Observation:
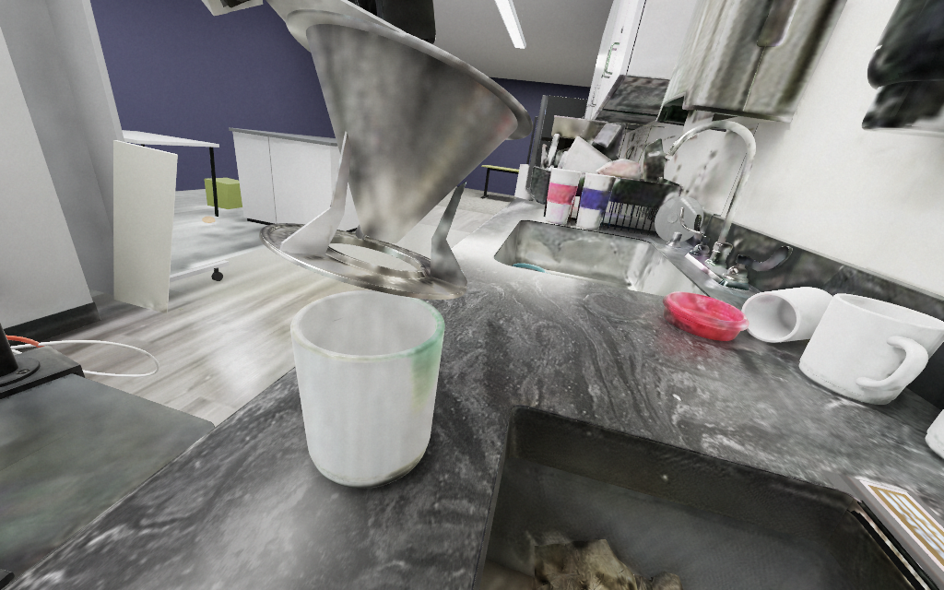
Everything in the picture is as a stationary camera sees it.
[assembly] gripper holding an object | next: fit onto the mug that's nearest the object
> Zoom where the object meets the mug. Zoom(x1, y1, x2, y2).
zoom(140, 20, 570, 450)
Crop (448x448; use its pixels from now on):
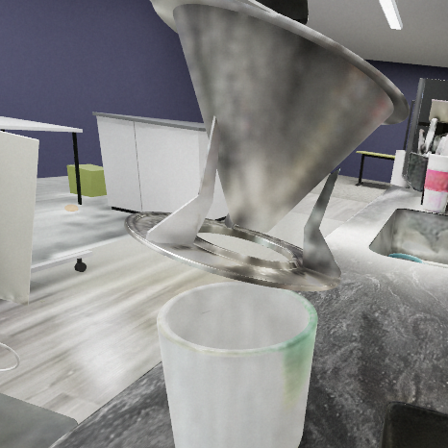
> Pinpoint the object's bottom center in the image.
(243, 249)
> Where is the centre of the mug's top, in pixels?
(242, 310)
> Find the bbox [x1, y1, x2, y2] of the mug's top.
[158, 280, 318, 353]
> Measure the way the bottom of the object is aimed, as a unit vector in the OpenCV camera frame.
[-0.33, 0.92, 0.24]
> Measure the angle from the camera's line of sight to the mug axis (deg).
62.2 degrees
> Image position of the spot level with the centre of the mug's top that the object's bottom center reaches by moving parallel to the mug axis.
(242, 311)
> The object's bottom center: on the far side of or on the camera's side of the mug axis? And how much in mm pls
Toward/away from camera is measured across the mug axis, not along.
camera's side, 1 mm
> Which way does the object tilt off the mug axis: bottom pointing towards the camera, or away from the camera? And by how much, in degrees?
towards, 5.1 degrees
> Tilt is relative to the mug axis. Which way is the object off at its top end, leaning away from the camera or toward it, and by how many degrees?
Away from the camera, 5.1°
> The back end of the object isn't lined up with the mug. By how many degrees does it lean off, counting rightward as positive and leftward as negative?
+13.6°
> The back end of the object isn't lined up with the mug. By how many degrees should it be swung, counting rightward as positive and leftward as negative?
-13.6°
